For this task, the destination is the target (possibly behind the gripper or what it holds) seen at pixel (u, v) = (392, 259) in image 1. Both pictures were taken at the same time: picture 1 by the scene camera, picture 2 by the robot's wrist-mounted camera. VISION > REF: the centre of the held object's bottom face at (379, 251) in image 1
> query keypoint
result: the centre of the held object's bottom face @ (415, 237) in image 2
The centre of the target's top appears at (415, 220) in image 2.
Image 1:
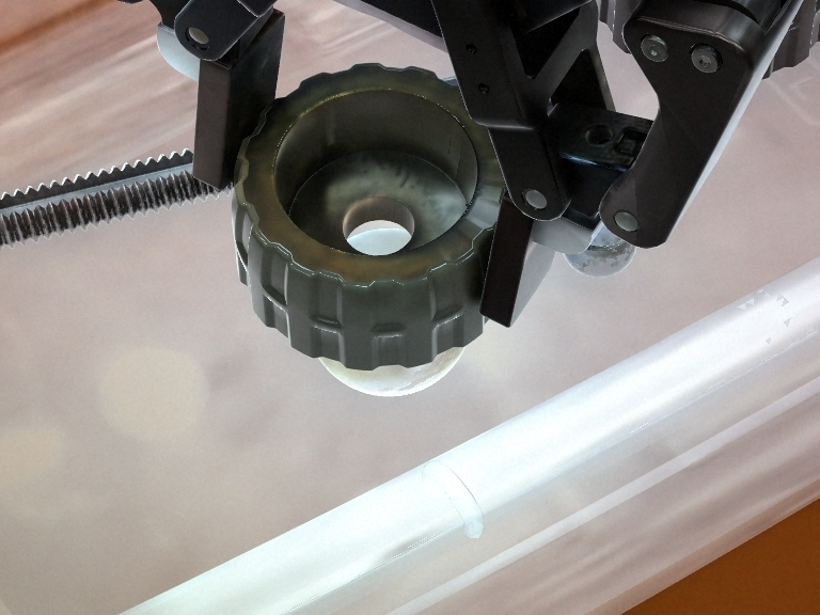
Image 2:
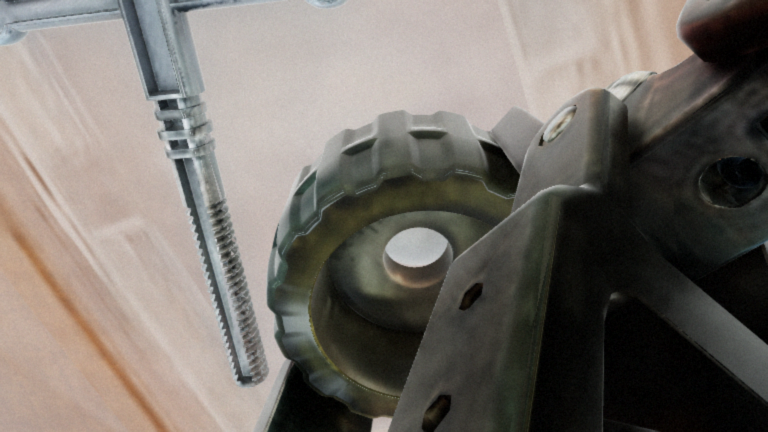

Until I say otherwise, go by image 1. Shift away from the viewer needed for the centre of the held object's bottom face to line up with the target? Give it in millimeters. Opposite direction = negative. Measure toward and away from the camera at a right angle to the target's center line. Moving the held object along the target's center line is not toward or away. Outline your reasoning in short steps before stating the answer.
Image 1: leading end at (379, 251), target at (392, 259)
Image 2: leading end at (415, 237), target at (415, 220)
Let g be the gap along the axis, d the offset away from image 1's camera, and s the offset to the right in image 1
s ≈ -2.7 mm
In image 1 it looks 1.5 mm out along the axis: 0.64 g + 0.77 d = 1.5
In image 2 it looks 0.2 mm across the axis (right is positive): -0.98 d + 0.19 s = 0.2
Solving: g = 3.2 mm, d = -0.7 mm
=> +0.7

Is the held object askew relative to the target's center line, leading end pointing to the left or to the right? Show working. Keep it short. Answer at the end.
Leading end at (379, 251)
20 mm back along its center line: (377, 197)
If it were straight, that would be at (382, 189)
The difference has a component of 5.1 px to the left
At about 4.85 px/mm, that's 5.1 / 4.85 = 1.1 mm
Its back end leans asin(1.1 / 20) = 3° that way, so its leading end points to the right
=> Right

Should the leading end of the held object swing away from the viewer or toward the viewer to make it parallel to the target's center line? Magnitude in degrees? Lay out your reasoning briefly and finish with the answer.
If it were straight, the held object would be seen about 40° from end-on
It's seen about 34° from end-on
Its back end leans 40 - 34 = 6° toward the viewer, so its leading end points away from the viewer
=> Toward, 6 deg

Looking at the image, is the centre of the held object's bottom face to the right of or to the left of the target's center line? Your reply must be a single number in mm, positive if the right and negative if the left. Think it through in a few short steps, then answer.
Leading end at (379, 251), target at (392, 259)
Gap along the axis ≈ 3.2 mm
Pushed straight on, it lands at (379, 261)
Its miss has a component of 12.6 px to the left
Scale that way ≈ 4.69 px/mm
Offset = 12.6 / 4.69 = 2.7 mm
=> -2.7
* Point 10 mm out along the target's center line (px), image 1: (393, 229)
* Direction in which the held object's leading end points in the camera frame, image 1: [0.02, 0.54, 0.84]
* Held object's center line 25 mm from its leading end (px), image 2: (423, 299)
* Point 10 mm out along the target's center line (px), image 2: (414, 238)
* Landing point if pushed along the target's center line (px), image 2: (415, 231)
